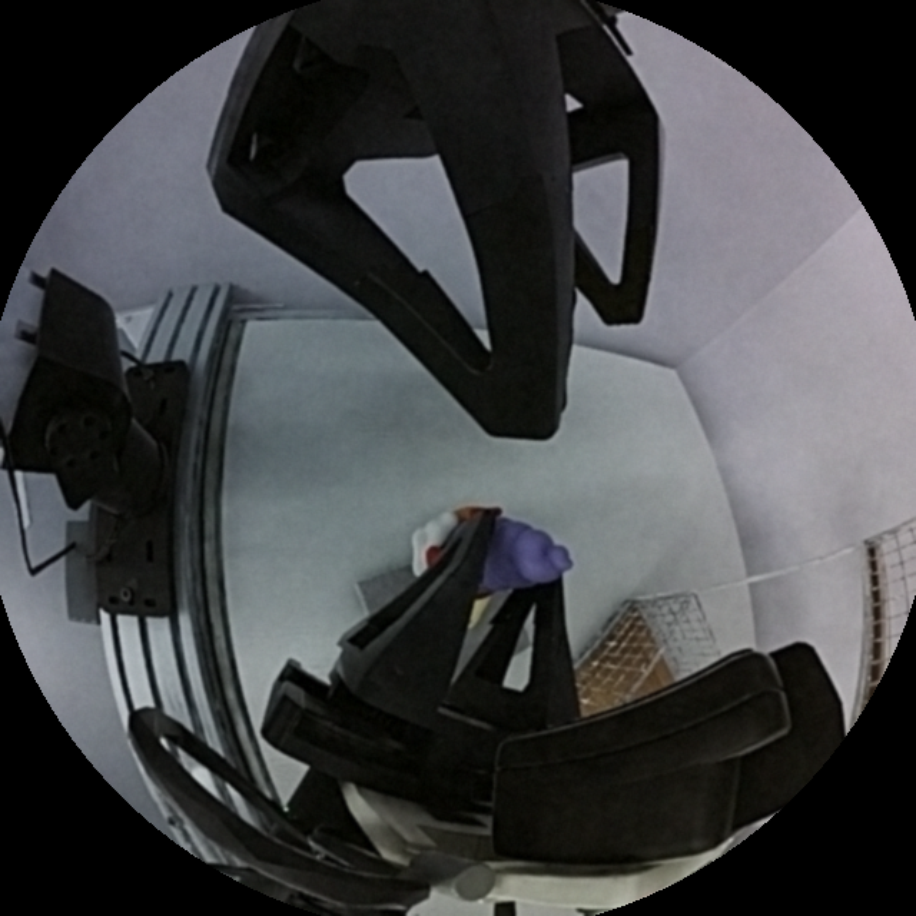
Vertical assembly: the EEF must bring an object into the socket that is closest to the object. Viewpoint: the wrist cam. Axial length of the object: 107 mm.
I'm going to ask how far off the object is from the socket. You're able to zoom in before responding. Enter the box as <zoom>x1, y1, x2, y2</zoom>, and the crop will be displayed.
<zoom>350, 390, 620, 660</zoom>
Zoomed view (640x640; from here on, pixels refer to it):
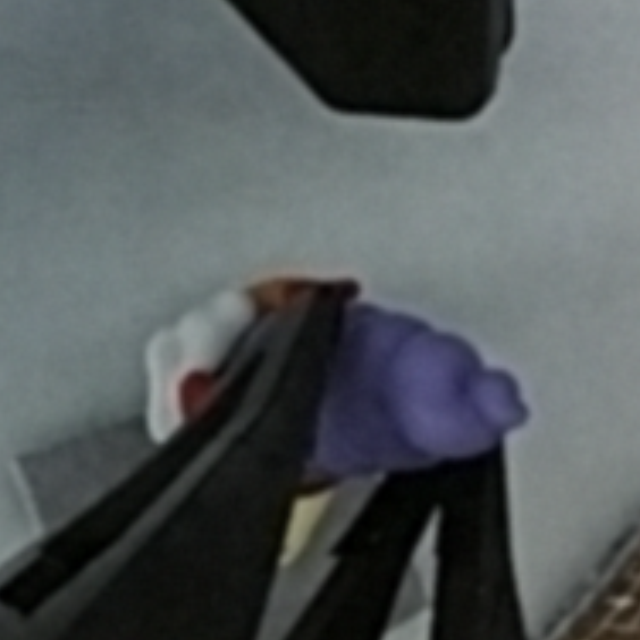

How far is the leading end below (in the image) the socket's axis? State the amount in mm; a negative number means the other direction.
-30.1

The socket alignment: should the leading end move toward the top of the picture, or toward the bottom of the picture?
down

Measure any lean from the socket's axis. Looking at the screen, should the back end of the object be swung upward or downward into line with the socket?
upward

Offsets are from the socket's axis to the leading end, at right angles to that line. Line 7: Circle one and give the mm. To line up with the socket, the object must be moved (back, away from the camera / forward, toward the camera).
Back, away from the camera, 13.5 mm

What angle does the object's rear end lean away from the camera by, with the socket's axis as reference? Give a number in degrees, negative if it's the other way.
-1

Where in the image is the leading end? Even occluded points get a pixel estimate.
(219, 385)

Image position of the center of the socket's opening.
(254, 487)

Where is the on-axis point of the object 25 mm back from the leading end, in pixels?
(252, 385)

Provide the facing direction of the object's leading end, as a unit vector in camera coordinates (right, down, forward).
[-0.35, 0.26, 0.90]

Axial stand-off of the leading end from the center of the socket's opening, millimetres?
Hard to tell from this far: probably 22 to 46 mm. A closer look would help.

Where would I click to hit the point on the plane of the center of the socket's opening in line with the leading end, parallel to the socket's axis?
(191, 396)
